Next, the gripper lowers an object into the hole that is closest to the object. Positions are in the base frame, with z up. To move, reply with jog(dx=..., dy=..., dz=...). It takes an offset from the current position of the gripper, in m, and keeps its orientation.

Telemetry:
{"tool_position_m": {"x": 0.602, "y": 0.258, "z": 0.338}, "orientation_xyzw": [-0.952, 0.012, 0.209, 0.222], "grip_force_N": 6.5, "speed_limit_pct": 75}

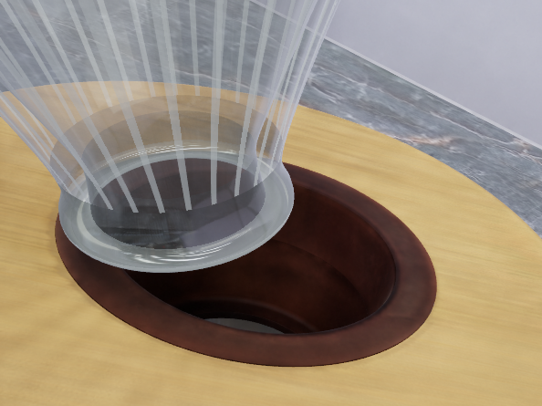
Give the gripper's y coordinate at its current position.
0.258 m
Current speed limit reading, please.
75%
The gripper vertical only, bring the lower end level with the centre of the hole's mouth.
jog(dx=0.000, dy=0.000, dz=-0.008)
